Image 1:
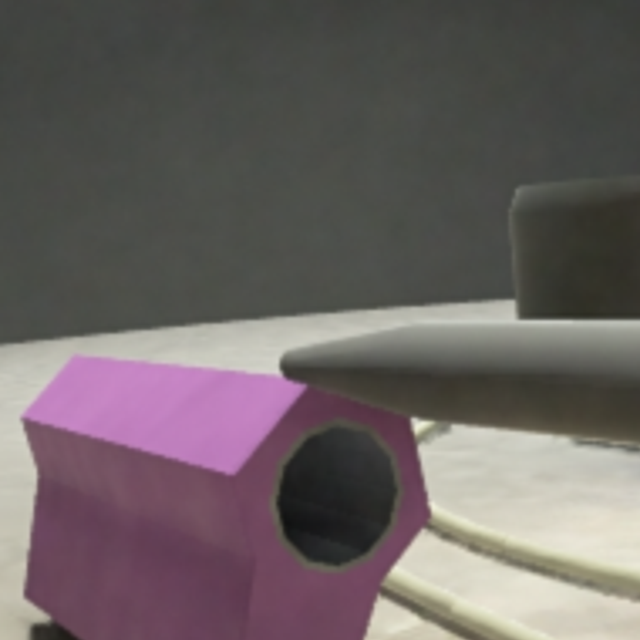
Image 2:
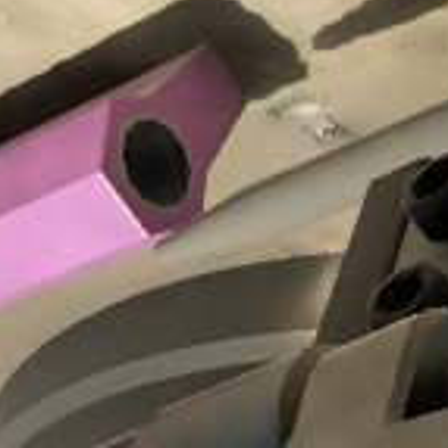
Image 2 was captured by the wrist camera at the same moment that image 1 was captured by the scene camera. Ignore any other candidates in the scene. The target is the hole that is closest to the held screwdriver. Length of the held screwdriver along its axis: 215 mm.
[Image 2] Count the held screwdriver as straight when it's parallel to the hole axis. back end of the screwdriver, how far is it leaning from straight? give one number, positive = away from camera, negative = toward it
-2.2°

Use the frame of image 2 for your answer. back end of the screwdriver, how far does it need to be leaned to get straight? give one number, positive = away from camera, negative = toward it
+2.2°

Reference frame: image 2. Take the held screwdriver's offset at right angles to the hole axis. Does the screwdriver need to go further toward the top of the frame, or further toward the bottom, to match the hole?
Further toward the top

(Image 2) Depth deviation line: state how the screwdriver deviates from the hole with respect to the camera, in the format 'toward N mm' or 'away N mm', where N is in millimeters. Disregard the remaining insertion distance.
toward 5 mm

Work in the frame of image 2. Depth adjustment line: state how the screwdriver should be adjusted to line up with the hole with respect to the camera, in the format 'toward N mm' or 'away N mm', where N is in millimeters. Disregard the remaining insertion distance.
away 5 mm

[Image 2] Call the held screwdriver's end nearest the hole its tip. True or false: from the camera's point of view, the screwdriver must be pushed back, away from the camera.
True
